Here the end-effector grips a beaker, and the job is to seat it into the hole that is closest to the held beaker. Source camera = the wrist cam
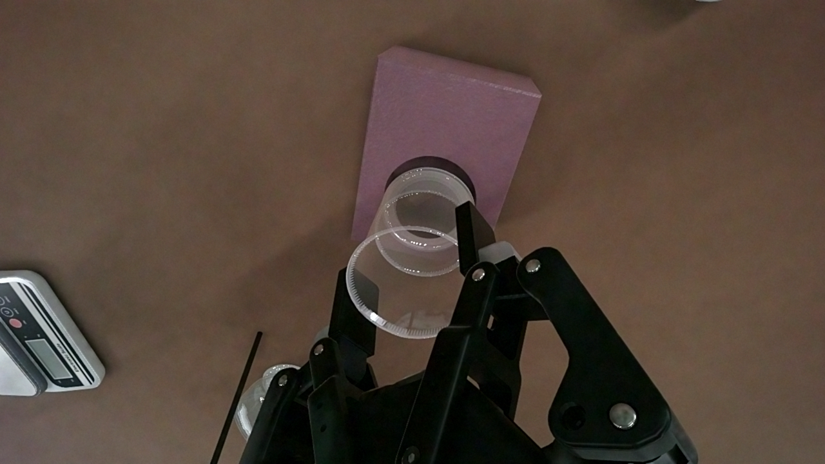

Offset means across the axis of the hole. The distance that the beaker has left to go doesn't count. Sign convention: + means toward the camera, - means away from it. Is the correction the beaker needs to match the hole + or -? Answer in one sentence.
The correction is +.
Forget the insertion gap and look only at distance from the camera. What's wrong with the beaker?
Too far from the camera.
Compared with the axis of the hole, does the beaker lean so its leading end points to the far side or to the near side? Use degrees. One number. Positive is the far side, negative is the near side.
-1
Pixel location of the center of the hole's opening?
(429,200)
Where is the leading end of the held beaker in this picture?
(428,209)
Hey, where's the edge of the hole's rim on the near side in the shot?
(439,157)
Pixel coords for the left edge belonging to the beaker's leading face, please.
(384,199)
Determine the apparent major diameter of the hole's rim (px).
93
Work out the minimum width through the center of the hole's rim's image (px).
83
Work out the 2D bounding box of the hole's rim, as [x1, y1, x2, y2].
[384, 155, 476, 240]
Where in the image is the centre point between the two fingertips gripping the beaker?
(413,246)
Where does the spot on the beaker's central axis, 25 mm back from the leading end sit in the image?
(424,231)
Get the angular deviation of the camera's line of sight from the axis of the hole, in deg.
26
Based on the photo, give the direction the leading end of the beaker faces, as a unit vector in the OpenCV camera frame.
[0.12, -0.51, 0.85]
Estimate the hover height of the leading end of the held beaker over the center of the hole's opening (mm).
5.2
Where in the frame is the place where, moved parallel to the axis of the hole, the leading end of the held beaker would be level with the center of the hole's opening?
(429,205)
